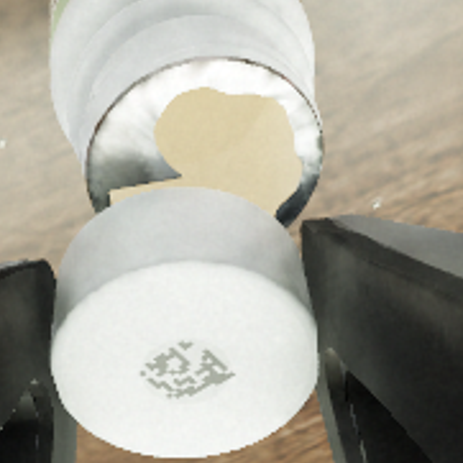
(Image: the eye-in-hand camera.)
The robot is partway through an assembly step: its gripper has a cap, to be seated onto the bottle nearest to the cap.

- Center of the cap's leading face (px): [180, 294]
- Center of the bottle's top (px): [205, 175]
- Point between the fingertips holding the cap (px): [181, 298]
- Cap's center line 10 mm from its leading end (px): [185, 359]
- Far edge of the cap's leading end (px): [200, 380]
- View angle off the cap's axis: 38 degrees
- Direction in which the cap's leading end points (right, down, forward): [-0.02, -0.66, 0.75]
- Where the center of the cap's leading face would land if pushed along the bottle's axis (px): [178, 279]
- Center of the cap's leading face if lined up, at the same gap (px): [209, 189]

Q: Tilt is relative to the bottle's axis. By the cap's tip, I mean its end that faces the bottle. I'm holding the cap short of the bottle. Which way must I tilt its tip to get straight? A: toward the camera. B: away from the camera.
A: A

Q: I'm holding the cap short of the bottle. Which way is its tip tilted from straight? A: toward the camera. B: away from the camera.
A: B

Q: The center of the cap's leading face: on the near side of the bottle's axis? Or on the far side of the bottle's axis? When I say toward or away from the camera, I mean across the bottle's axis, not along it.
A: Far side

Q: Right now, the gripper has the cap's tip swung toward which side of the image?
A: Right

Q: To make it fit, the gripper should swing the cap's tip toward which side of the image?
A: Left
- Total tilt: 6 degrees
